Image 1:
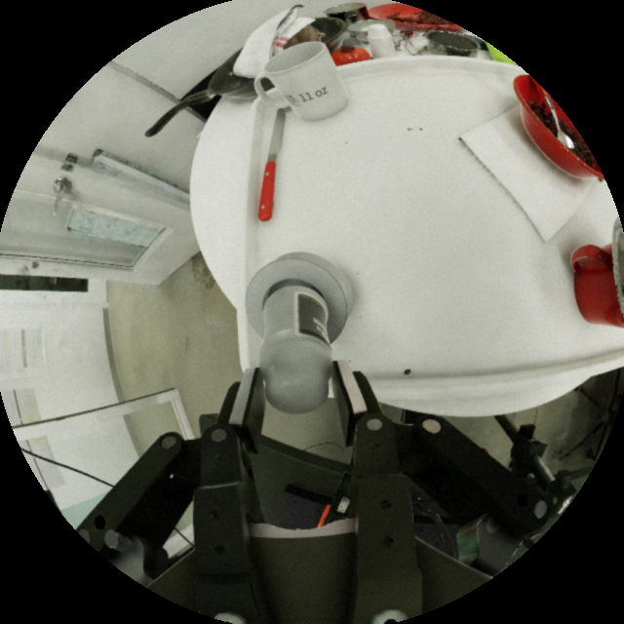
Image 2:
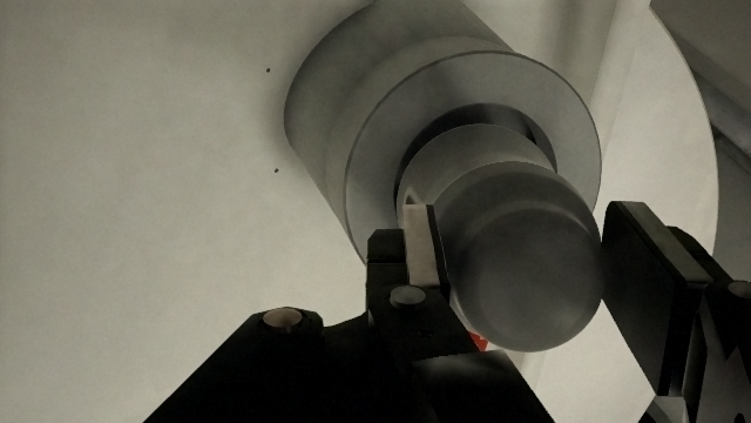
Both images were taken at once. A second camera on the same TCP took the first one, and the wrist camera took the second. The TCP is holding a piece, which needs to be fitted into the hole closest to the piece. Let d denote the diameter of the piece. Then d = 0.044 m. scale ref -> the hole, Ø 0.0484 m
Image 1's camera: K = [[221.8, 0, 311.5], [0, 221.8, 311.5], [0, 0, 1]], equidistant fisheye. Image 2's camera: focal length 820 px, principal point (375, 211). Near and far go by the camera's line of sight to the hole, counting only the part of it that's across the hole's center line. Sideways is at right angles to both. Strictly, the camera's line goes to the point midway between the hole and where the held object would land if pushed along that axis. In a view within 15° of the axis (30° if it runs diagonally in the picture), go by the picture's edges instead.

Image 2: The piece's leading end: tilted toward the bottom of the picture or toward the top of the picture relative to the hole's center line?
down

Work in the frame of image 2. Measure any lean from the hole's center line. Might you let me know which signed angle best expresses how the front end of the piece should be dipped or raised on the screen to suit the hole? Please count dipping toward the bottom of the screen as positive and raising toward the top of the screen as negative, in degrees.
-7°

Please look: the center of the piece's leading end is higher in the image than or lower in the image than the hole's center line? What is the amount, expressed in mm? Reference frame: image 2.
1.5 mm lower

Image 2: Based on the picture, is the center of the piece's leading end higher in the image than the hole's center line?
no

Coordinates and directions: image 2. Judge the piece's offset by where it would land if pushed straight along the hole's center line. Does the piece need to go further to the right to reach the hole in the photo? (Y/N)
Y

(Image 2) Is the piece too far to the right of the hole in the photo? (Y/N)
N

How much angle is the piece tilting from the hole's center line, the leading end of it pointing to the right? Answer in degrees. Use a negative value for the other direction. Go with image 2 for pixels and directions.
12

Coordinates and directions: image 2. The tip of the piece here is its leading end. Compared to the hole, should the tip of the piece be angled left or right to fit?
Left.
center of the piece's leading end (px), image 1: (295, 314)
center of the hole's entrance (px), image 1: (294, 310)
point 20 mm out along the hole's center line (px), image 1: (287, 323)
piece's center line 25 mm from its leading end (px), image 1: (295, 337)
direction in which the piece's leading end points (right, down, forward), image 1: [-0.07, -0.52, 0.85]
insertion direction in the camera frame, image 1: [0.14, -0.42, 0.90]
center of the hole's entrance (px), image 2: (477, 188)
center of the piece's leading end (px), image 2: (477, 204)
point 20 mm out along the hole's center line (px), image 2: (503, 212)
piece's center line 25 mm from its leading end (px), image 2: (493, 227)
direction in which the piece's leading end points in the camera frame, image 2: [-0.03, -0.23, 0.97]
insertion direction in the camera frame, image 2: [-0.23, -0.33, 0.91]
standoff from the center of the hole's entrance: 9.2 mm
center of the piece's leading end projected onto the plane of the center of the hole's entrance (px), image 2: (466, 194)
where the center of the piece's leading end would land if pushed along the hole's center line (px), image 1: (298, 309)

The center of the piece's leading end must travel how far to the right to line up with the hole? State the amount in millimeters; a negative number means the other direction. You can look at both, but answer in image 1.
-2.0

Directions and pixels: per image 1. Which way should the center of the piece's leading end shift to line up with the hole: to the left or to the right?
left
